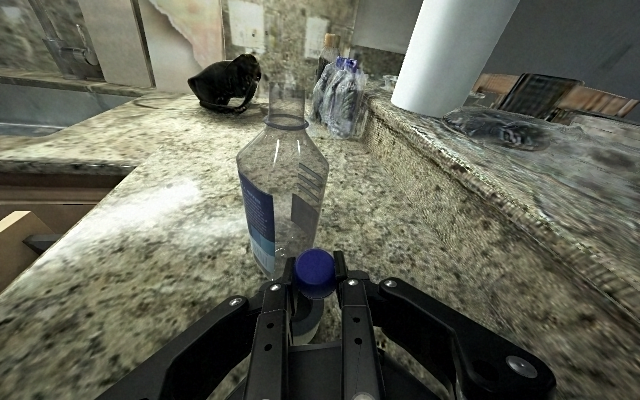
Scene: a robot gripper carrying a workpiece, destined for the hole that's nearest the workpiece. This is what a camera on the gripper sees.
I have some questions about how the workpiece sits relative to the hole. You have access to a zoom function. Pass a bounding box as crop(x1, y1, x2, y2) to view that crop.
crop(230, 220, 370, 360)
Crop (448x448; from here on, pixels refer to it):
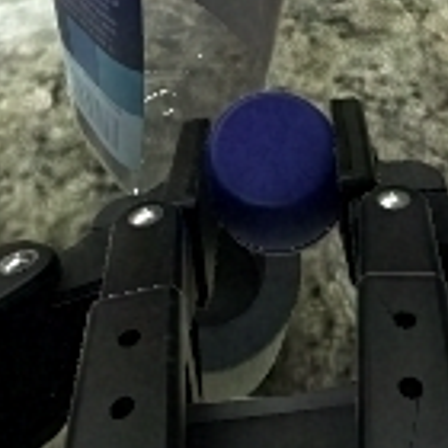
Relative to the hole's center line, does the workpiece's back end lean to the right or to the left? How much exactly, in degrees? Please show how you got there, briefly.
Leading end at [279, 189]
20 mm back along its center line: [276, 149]
If it were straight, that would be at [292, 139]
The difference has a component of 14.2 px to the left
At about 4.73 px/mm, that's 14.2 / 4.73 = 3.0 mm
Its back end leans asin(3.0 / 20) = 9° that way, so its leading end points to the right
So: 9° left
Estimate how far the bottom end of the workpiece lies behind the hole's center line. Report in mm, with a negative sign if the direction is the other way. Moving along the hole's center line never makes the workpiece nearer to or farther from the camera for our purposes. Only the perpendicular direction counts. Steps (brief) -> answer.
Leading end at [279, 189], hole at [205, 260]
Gap along the axis ≈ 36.4 mm
Pushed straight in, it lands at [262, 259]
Its miss has a component of 11.0 px away from the viewer
Scale that way ≈ 3.86 px/mm
Offset = 11.0 / 3.86 = 2.8 mm
So: 2.8
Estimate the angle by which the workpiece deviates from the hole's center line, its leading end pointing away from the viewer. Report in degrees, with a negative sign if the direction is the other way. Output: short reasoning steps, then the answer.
If it were straight, the workpiece would be seen about 30° from end-on
It's seen about 23° from end-on
Its back end leans 30 - 23 = 7° toward the viewer, so its leading end points away from the viewer
So: 7
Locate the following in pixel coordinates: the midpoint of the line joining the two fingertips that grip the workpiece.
[276, 150]
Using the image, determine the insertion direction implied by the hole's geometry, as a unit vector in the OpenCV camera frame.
[-0.14, 0.77, 0.62]
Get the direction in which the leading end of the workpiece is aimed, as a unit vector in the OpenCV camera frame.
[0.03, 0.71, 0.71]
